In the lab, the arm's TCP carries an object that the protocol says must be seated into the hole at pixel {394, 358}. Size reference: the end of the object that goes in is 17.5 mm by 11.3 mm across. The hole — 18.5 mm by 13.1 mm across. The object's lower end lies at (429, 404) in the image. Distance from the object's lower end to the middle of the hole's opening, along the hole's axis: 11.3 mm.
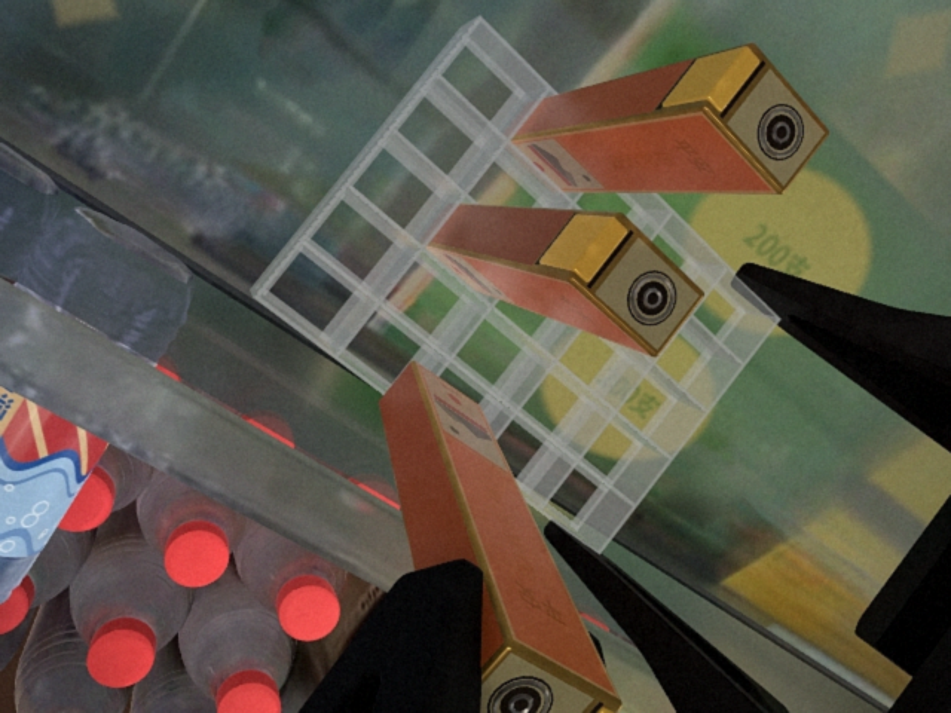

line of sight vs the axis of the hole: 16 degrees
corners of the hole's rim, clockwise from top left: (379, 305), (448, 359), (408, 409), (339, 356)
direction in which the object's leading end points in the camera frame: [-0.19, -0.36, 0.91]
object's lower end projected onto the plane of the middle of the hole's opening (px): (415, 390)
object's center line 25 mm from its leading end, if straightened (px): (466, 440)
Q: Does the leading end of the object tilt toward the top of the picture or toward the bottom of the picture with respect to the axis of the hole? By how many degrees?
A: 10 degrees up
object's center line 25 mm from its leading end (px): (450, 464)
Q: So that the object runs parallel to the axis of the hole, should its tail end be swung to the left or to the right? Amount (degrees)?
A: 6 degrees right
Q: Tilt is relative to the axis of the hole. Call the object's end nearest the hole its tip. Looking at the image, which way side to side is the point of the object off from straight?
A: Right
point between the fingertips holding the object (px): (501, 601)
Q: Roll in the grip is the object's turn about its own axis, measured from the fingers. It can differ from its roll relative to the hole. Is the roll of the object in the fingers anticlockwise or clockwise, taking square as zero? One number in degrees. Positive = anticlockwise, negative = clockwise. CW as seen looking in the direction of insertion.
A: +1
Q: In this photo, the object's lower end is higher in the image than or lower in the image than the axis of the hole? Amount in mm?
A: 7 mm lower
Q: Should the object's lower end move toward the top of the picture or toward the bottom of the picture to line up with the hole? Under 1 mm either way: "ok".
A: up
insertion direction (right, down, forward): [-0.30, -0.19, 0.94]
